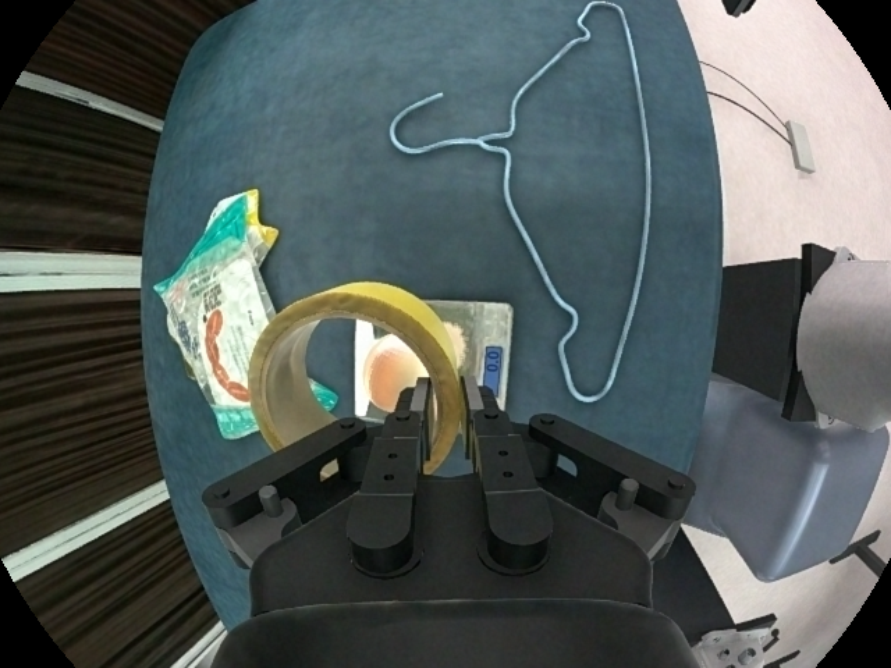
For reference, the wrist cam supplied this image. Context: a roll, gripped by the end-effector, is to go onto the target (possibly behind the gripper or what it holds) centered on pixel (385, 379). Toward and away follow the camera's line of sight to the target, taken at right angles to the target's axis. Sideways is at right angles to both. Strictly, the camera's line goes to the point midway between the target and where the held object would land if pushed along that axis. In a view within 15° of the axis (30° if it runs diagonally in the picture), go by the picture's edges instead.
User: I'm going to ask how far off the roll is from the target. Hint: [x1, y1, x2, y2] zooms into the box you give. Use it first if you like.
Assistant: [270, 230, 530, 490]
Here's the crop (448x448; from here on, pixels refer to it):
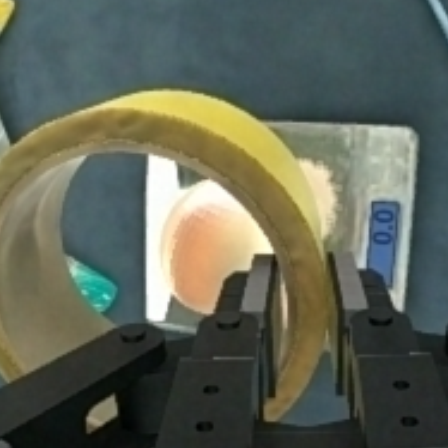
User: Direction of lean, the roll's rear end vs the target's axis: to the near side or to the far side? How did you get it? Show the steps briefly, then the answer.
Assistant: Leading end at [171, 241]
50 mm back along its center line: [132, 303]
If it were straight, that would be at [93, 278]
The difference has a component of 19.1 px to the near side
At about 3.05 px/mm, that's 19.1 / 3.05 = 6.3 mm
Its rear end leans asin(6.3 / 50) = 7° that way, so its leading end points to the far side
Final answer: Near side
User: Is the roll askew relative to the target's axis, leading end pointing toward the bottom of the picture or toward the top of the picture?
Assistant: Up
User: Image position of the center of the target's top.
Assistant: [198, 257]
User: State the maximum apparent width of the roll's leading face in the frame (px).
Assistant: 294 px
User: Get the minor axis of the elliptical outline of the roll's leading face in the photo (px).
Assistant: 271 px
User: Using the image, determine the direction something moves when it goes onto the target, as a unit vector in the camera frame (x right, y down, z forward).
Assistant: [0.21, -0.11, 0.97]
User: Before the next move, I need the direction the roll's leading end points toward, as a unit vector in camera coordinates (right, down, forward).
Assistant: [0.00, -0.23, 0.97]
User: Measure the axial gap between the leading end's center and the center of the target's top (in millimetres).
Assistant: 22.8 mm
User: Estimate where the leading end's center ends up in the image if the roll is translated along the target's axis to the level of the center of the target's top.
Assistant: [196, 228]
